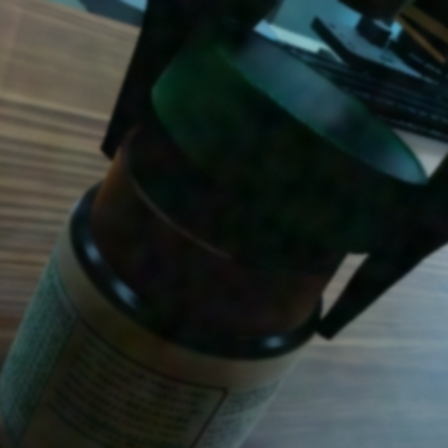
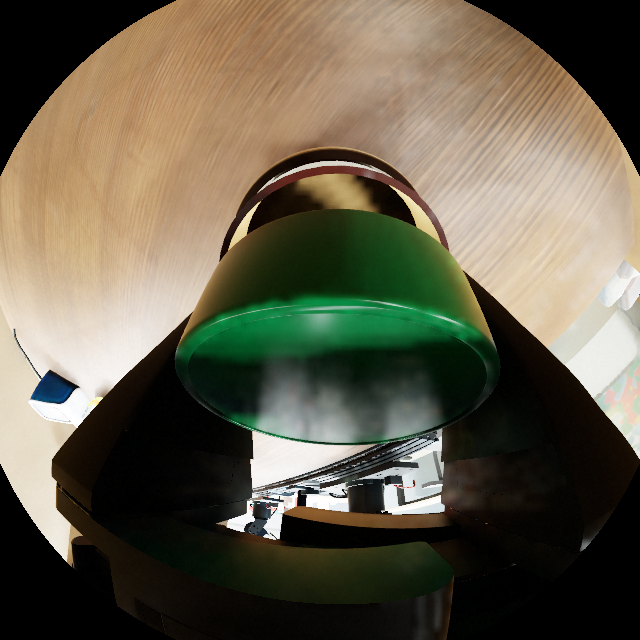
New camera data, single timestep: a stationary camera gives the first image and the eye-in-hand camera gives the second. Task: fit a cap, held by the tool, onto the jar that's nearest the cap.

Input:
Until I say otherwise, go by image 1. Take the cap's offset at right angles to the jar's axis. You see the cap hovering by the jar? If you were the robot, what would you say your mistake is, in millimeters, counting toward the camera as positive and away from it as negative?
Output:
-9.6 mm
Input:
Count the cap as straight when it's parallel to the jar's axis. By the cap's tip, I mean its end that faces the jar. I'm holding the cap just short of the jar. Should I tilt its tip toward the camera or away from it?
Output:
Away from the camera.
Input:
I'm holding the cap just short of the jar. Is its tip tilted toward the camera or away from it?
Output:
Toward the camera.
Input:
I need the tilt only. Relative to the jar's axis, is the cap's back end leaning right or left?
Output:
Right
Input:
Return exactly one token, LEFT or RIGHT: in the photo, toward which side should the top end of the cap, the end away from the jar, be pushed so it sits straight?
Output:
LEFT
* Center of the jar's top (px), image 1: (241, 189)
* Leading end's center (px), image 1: (272, 161)
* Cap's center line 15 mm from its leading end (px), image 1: (307, 114)
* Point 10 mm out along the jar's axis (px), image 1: (260, 155)
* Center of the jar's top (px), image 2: (337, 291)
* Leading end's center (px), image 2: (338, 337)
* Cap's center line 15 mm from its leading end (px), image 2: (336, 391)
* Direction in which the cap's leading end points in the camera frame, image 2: [0.07, -0.75, 0.65]
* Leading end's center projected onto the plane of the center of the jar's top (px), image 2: (337, 322)
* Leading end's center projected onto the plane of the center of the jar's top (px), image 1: (261, 179)
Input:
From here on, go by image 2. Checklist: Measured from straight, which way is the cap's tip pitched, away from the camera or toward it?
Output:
The tip is pitched 8.0° toward the camera.
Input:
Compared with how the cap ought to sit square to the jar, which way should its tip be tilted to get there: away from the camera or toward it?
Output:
Away from the camera
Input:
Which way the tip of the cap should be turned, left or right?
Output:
It should be turned to the left.
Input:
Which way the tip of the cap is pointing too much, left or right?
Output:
It points too much to the right.
